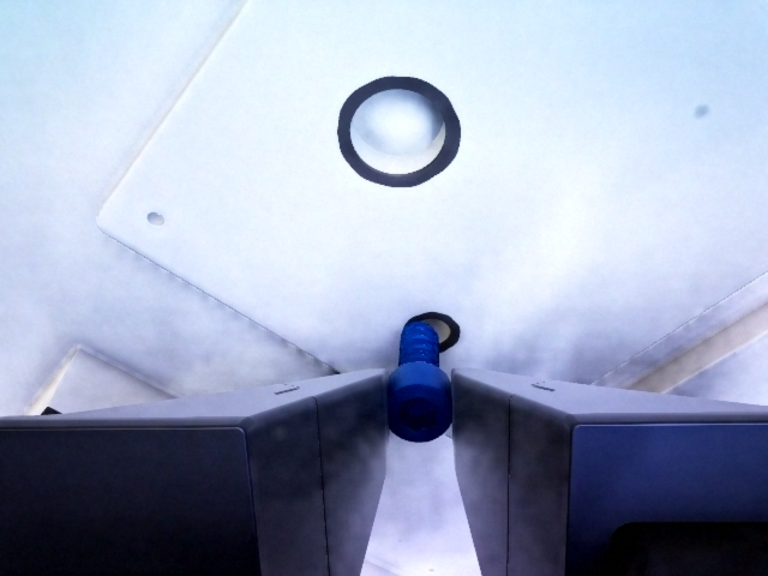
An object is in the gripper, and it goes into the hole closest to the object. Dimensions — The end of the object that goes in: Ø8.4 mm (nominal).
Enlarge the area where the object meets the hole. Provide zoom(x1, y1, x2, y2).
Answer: zoom(310, 260, 540, 490)
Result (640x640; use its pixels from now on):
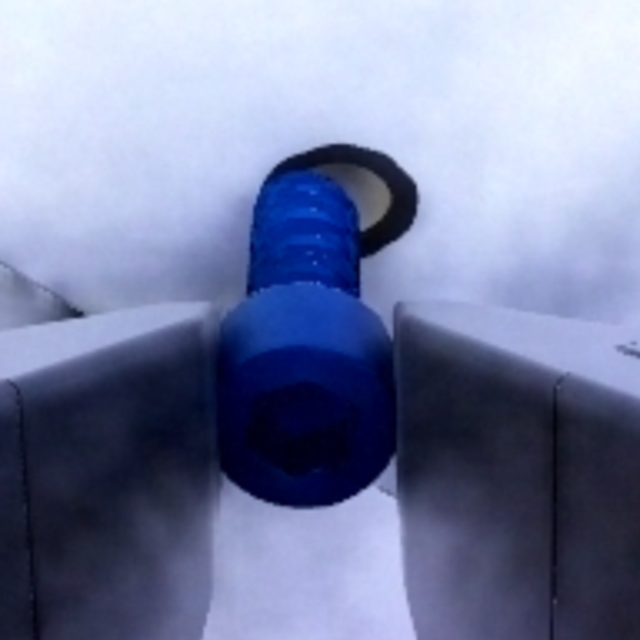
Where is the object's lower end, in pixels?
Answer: (305,216)
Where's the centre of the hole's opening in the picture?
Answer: (336,204)
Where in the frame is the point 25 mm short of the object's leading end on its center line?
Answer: (307,392)
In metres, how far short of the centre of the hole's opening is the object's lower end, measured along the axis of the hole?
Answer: 0.004 m
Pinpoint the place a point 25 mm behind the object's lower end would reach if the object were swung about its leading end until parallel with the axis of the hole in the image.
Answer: (308,473)
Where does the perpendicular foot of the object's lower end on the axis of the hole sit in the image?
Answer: (337,237)
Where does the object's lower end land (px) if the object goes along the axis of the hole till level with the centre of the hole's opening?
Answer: (305,183)
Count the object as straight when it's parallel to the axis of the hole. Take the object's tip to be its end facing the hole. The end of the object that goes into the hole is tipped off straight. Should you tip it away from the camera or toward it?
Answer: toward
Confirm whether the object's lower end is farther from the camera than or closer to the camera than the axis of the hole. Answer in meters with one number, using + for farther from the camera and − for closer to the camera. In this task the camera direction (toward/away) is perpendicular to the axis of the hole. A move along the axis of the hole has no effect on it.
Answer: -0.002
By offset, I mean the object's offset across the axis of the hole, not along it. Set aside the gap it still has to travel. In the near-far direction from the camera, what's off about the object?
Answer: It's too near the camera.
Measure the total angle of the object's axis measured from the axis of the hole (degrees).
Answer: 16 degrees
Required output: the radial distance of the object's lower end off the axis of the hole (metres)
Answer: 0.003 m
